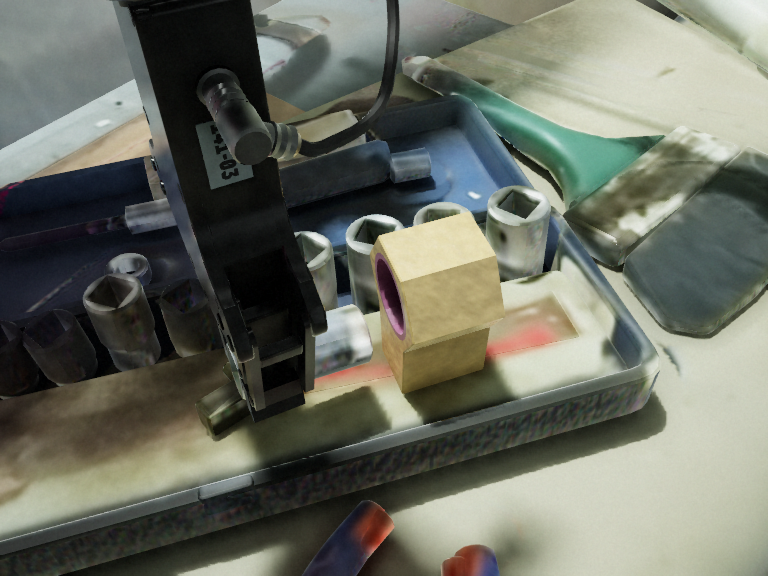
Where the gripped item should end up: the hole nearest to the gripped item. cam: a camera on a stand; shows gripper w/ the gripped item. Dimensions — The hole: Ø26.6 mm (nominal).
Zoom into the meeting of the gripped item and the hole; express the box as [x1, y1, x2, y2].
[210, 200, 470, 460]
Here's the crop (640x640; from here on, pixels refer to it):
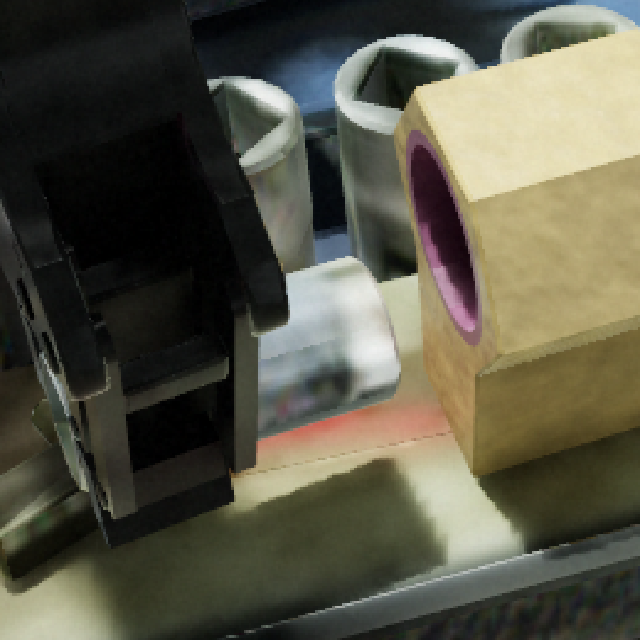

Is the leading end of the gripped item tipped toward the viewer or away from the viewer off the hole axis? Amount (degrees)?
5° away

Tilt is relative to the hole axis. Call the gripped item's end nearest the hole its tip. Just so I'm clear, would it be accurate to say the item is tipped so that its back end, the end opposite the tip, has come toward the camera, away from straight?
Yes

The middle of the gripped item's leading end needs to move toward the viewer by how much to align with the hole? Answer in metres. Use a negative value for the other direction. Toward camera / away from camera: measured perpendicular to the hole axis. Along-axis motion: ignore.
0.0077

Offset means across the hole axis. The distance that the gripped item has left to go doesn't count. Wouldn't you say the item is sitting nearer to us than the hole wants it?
No

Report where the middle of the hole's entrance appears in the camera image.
x=443, y=238

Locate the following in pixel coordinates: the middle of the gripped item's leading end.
x=374, y=326

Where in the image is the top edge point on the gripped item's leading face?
x=353, y=255

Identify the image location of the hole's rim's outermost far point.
x=424, y=245

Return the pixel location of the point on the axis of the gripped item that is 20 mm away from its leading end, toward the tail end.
x=239, y=367

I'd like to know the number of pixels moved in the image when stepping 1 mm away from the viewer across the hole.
1.5

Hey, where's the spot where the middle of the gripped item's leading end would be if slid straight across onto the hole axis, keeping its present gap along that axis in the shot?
x=365, y=260

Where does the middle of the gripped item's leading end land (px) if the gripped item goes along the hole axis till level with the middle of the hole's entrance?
x=450, y=304
